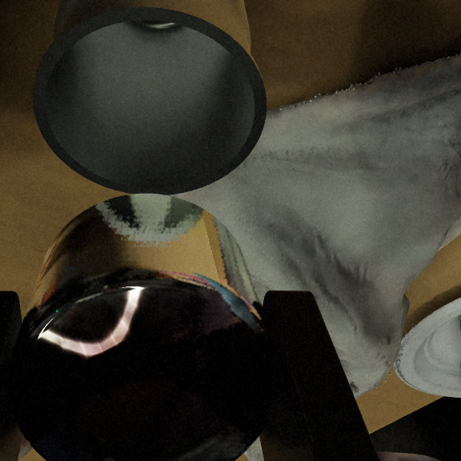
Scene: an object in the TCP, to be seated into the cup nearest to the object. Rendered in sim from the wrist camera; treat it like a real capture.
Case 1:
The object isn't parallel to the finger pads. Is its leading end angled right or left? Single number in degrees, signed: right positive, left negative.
+1
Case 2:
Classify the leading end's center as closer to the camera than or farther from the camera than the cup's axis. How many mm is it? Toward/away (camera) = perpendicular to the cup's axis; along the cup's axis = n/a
4 mm closer
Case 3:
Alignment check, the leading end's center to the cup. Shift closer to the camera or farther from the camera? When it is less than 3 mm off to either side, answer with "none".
farther
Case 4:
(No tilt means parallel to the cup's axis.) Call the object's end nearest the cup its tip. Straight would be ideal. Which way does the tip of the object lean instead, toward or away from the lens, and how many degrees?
Away from the lens, 27°
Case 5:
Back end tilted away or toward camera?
toward
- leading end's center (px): [146, 288]
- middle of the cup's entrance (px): [151, 114]
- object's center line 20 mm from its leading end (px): [145, 353]
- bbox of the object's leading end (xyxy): [40, 192, 247, 373]
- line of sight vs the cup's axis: 39°
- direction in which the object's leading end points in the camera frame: [-0.09, -0.39, 0.92]
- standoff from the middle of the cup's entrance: 55 mm
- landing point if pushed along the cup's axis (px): [152, 101]
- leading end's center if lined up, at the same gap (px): [144, 300]
